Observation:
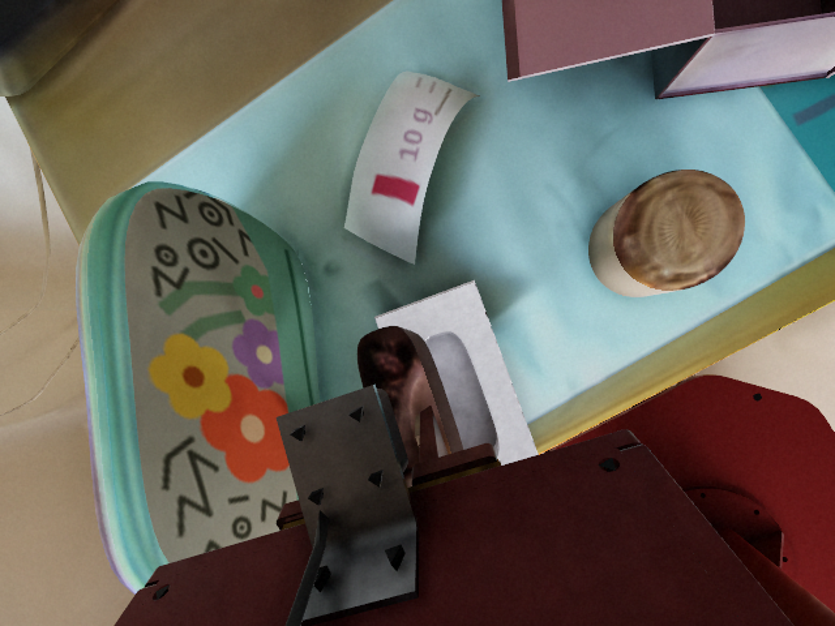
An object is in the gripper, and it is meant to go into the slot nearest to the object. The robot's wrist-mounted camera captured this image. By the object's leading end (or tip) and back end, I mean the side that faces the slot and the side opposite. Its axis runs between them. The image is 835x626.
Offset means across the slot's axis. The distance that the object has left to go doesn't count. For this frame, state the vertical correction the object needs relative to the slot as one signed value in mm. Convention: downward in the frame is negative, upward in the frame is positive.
-2 mm
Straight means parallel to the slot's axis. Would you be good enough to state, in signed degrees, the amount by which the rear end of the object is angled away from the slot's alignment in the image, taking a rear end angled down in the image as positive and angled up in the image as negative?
-6.2°
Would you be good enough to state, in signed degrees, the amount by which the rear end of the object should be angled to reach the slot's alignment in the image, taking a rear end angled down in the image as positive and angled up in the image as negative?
+6.2°
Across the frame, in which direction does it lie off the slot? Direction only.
left
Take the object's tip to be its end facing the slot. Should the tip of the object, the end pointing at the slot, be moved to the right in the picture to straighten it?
No
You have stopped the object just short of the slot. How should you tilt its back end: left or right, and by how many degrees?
Right, 4.4°
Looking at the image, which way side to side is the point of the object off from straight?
Right
